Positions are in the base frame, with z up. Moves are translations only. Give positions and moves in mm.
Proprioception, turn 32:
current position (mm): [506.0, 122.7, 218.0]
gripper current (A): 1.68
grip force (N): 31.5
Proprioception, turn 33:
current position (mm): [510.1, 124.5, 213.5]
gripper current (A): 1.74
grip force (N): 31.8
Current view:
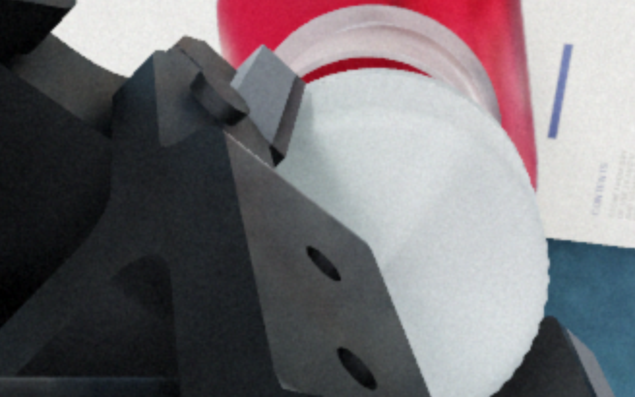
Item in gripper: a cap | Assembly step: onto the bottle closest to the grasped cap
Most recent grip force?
31.8 N
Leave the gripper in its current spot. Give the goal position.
[510.1, 124.5, 213.5]
